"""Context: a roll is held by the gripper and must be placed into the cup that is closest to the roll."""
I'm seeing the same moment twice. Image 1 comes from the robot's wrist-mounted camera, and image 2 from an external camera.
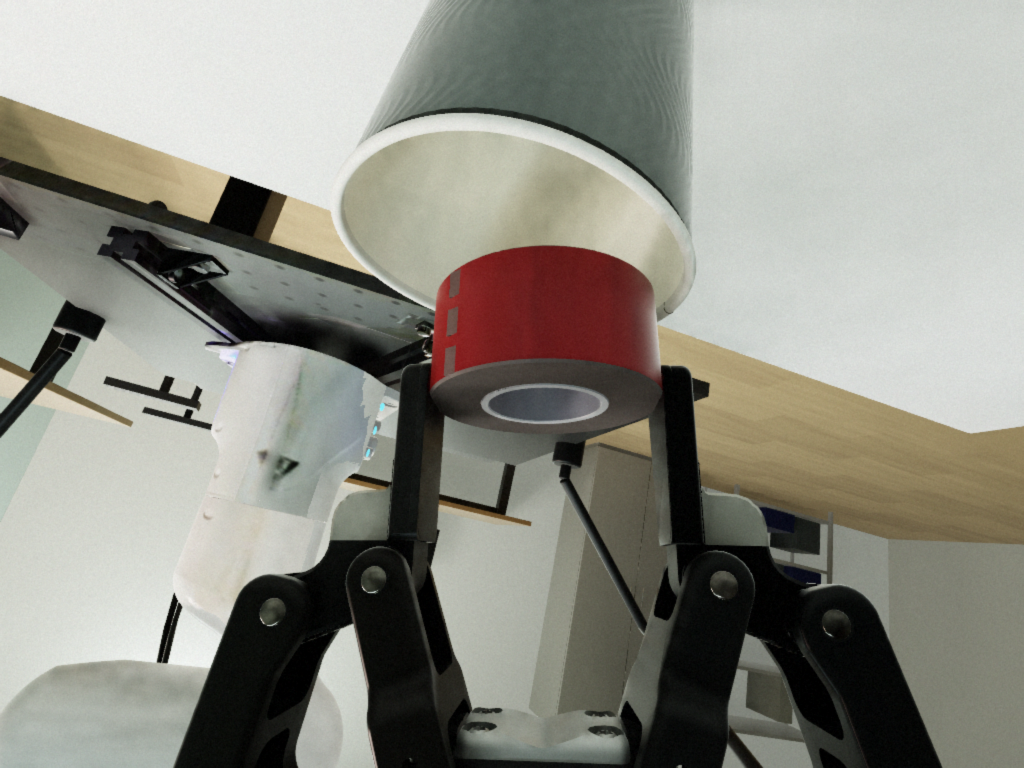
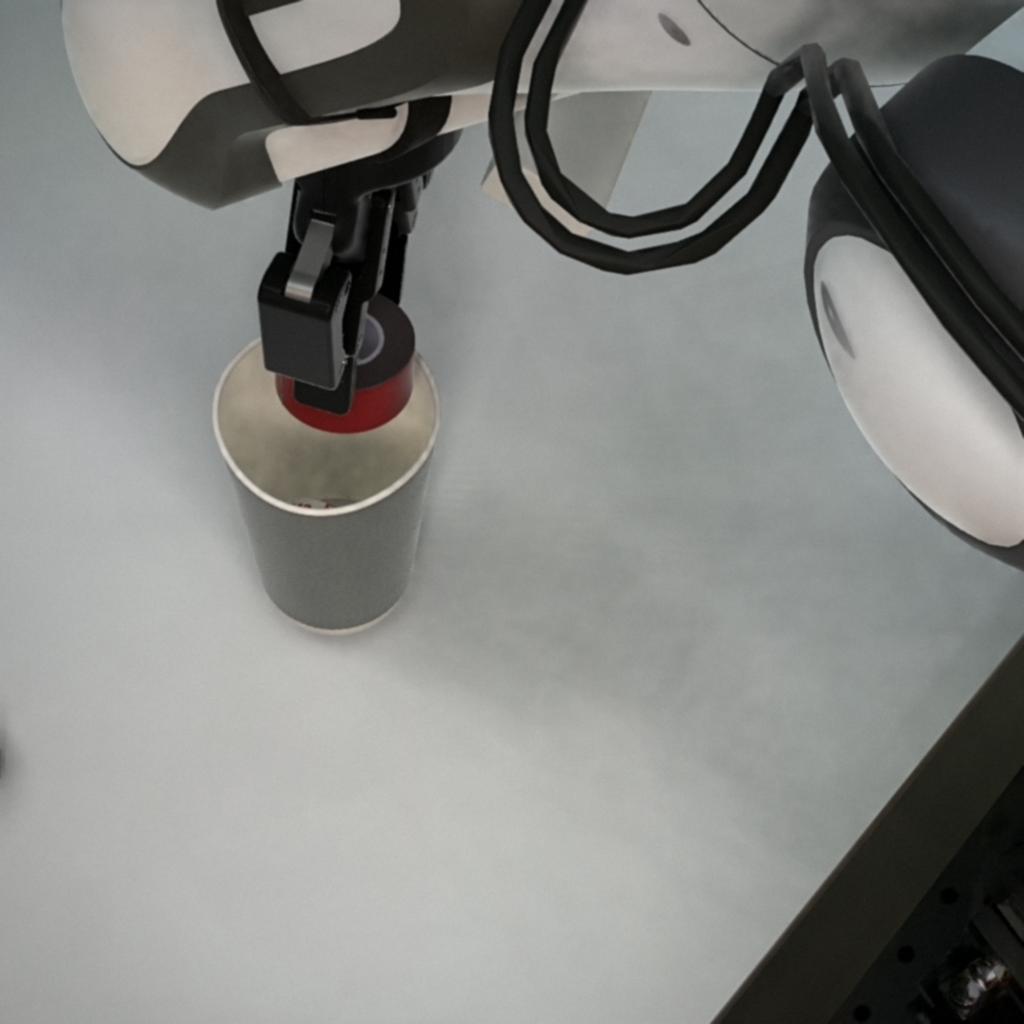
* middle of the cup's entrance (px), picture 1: (508, 262)
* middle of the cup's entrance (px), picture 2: (326, 412)
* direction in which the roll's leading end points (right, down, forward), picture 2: [-0.06, 0.62, 0.78]
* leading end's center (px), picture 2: (343, 381)
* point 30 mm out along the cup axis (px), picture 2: (324, 373)
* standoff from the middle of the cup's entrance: 8.8 mm
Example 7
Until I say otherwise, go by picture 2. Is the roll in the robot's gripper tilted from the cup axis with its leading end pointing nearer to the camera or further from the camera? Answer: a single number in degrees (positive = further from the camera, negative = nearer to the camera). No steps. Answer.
-10.5
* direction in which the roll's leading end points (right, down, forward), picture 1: [0.02, -0.94, 0.34]
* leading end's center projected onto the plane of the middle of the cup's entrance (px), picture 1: (549, 276)
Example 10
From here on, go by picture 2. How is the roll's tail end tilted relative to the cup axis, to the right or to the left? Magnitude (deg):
right, 2.9°
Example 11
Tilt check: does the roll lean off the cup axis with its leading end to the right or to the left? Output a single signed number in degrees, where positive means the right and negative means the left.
-2.9
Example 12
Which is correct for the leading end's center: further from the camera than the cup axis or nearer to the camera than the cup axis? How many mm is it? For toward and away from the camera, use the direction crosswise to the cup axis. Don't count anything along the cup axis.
further, 8.3 mm
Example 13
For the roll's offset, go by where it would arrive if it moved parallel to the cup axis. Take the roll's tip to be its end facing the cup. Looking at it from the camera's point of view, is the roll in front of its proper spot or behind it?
behind
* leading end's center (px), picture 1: (543, 307)
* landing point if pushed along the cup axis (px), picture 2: (344, 393)
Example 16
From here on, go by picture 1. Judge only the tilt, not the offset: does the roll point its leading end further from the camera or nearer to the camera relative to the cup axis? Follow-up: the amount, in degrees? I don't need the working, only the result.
further, 2.7°
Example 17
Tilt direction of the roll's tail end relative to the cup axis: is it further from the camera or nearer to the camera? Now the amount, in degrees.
nearer, 2.7°
